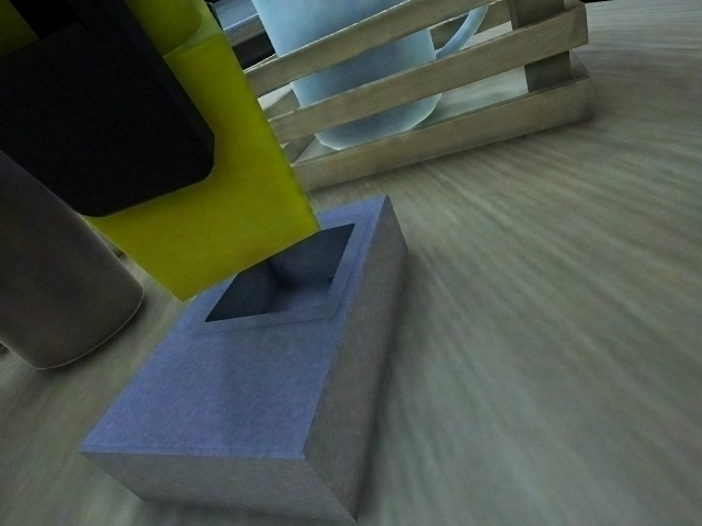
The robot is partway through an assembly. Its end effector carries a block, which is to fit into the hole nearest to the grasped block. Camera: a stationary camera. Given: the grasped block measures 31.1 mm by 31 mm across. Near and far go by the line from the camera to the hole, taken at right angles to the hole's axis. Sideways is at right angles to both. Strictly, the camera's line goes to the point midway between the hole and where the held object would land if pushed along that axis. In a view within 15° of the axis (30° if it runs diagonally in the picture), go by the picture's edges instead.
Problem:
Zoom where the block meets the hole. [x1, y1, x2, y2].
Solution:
[100, 90, 450, 440]
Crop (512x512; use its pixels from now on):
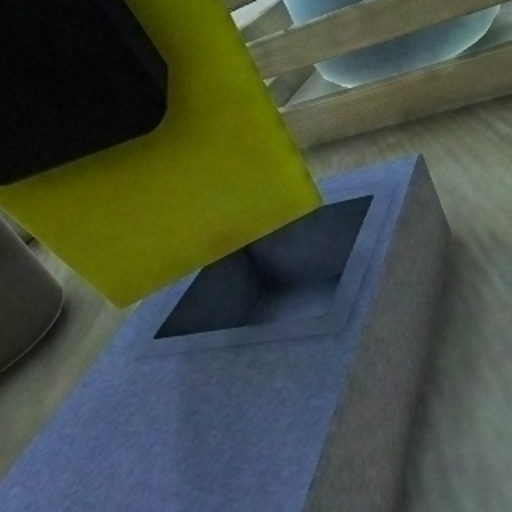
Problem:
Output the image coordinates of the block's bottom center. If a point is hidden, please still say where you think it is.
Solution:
[199, 188]
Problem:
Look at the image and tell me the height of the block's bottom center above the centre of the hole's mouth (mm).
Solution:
18.7 mm
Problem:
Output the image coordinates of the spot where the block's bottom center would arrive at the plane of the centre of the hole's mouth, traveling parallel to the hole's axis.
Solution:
[257, 281]
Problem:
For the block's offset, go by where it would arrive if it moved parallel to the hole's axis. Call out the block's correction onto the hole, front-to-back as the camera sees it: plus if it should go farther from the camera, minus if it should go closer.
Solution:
+3.9 mm
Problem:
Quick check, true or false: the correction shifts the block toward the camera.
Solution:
False
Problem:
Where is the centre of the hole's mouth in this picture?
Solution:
[269, 262]
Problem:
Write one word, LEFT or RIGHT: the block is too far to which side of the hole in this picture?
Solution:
LEFT
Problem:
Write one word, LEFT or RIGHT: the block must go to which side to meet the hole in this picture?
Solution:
RIGHT
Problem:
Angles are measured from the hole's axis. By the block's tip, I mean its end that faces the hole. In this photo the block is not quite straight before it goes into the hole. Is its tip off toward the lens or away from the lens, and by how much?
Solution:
Away from the lens, 19°
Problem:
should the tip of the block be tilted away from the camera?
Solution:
no
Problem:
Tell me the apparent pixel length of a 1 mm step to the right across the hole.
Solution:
5.8
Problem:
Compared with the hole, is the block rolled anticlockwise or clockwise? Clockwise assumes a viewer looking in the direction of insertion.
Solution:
anticlockwise
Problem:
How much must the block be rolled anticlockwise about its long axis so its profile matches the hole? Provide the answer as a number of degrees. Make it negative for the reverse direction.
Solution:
-31
